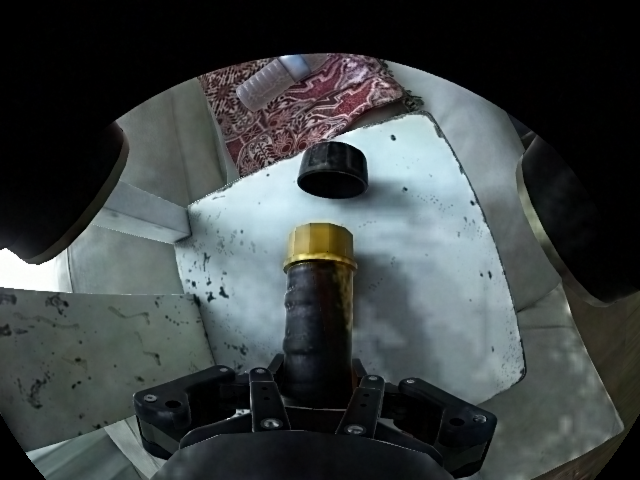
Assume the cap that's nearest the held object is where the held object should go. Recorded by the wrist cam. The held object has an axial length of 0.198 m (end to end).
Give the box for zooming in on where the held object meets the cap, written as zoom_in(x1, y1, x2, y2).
zoom_in(110, 100, 480, 470)
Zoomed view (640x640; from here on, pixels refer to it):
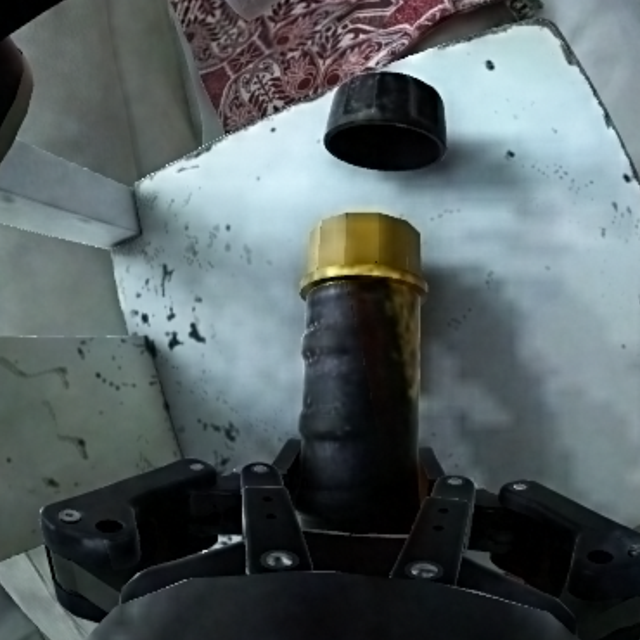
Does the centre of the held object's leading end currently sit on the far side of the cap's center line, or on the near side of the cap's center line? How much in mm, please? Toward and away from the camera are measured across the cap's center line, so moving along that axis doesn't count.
8.6 mm to the far side
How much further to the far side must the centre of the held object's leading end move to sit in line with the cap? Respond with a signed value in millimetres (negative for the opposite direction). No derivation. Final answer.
-8.6
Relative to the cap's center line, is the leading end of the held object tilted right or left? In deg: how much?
4° left
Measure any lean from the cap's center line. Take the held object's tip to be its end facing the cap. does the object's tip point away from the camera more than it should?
yes
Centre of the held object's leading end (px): (365, 238)
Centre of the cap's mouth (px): (384, 149)
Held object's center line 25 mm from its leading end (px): (364, 296)
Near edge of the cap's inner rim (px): (387, 124)
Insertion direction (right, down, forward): [0.09, -0.98, 0.20]
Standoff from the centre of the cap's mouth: 37.2 mm
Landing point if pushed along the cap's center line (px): (372, 156)
